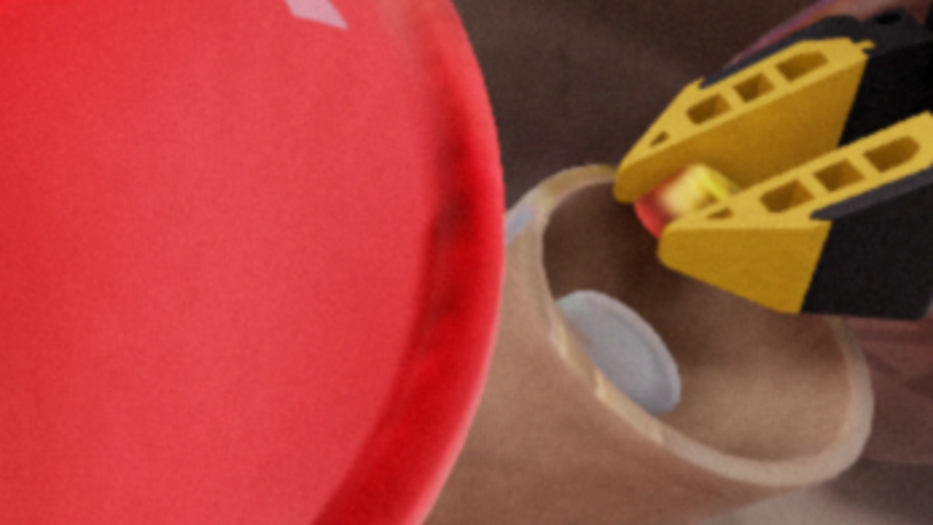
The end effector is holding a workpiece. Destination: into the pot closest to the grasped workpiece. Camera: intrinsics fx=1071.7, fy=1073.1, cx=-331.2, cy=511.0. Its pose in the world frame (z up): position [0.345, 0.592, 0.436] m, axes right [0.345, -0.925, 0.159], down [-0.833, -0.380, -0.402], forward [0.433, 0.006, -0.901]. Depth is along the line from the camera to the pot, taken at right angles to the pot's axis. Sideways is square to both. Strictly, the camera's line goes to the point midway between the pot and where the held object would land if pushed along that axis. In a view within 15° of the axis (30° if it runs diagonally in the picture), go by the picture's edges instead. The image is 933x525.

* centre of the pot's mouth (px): (697, 312)
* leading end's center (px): (672, 231)
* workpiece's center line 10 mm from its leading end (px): (704, 209)
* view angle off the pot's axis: 61°
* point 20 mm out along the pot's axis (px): (761, 277)
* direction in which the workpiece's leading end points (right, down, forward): [-0.33, 0.50, 0.80]
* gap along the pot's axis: 6.0 mm
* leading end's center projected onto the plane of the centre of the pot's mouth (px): (654, 242)
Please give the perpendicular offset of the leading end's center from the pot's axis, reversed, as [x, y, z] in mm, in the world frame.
[-25.4, -14.0, 0.0]
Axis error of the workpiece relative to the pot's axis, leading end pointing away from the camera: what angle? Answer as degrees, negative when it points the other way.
-13
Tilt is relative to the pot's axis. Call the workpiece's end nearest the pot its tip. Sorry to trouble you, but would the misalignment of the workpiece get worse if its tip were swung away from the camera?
No
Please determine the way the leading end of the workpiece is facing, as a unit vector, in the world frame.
[-0.19, 0.12, -0.97]
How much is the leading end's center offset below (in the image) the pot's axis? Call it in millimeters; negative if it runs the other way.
-27.0
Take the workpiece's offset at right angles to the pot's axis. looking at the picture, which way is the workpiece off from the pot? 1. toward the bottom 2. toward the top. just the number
2
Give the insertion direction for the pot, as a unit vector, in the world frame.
[0.00, 0.00, -1.00]
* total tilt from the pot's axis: 13°
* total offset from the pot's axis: 29.0 mm
